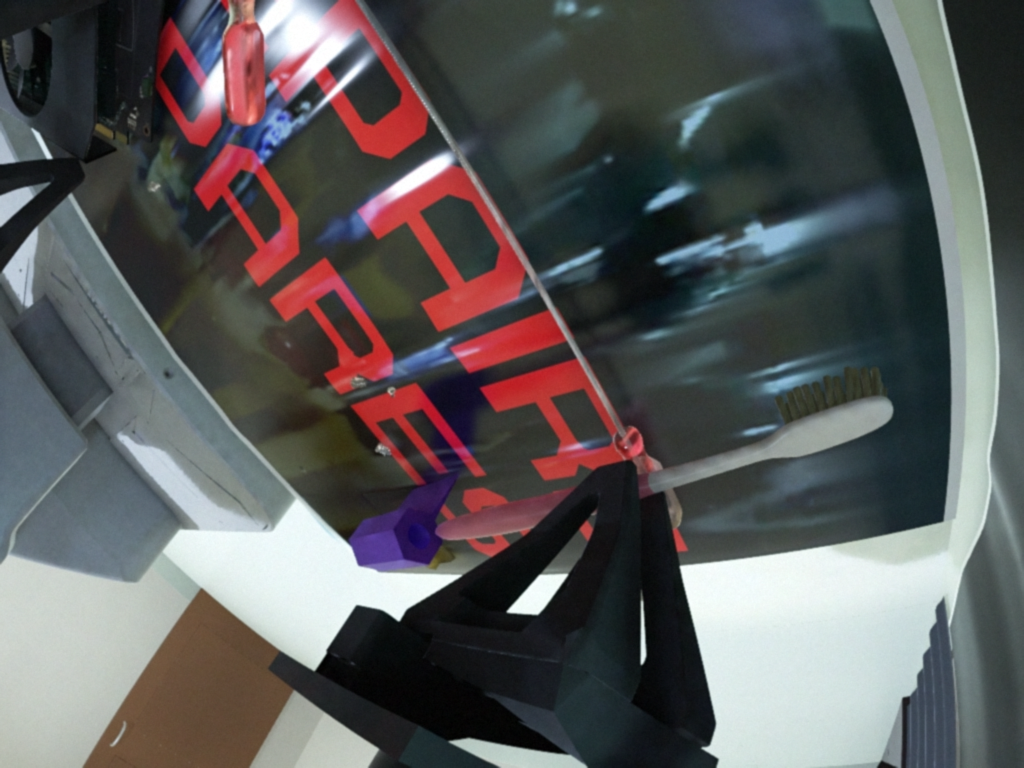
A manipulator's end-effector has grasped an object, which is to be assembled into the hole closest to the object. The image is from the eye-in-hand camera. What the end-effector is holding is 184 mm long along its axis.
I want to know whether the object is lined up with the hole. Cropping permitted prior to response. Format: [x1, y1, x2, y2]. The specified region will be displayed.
[390, 500, 510, 620]
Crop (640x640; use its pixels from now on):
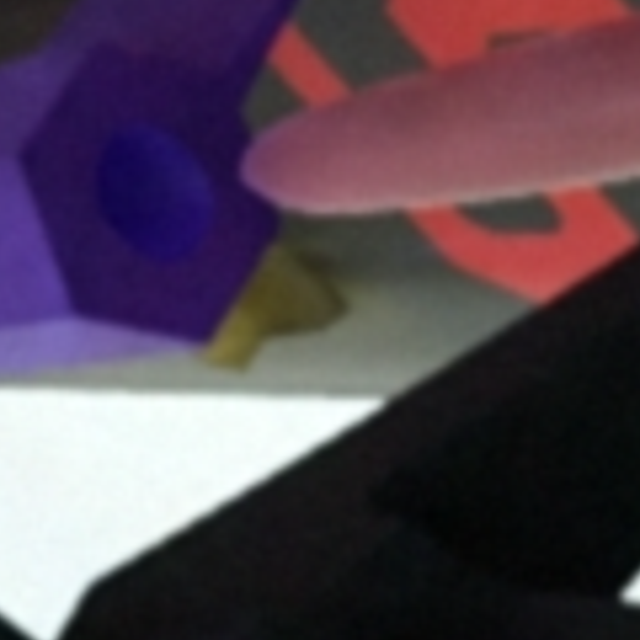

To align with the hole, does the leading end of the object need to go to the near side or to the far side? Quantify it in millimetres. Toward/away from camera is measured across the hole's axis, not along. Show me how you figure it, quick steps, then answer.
Leading end at (254, 174), hole at (154, 193)
Gap along the axis ≈ 8.5 mm
Pushed straight in, it lands at (195, 187)
Its miss has a component of 40.7 px to the far side
Scale that way ≈ 9.26 px/mm
Offset = 40.7 / 9.26 = 4.4 mm
Final answer: near side, 4.4 mm

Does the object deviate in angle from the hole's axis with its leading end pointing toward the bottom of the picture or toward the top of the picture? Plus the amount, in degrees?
up, 1°

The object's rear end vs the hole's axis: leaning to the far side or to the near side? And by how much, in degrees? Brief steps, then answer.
Leading end at (254, 174)
30 mm back along its center line: (482, 127)
If it were straight, that would be at (492, 120)
The difference has a component of 11.2 px to the near side
At about 9.54 px/mm, that's 11.2 / 9.54 = 1.2 mm
Its rear end leans asin(1.2 / 30) = 2° that way, so its leading end points to the far side
Final answer: near side, 2°

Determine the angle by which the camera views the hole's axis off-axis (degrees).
36°

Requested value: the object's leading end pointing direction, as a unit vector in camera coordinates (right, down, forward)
[-0.69, 0.34, 0.65]

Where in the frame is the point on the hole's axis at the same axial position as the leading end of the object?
(213, 180)
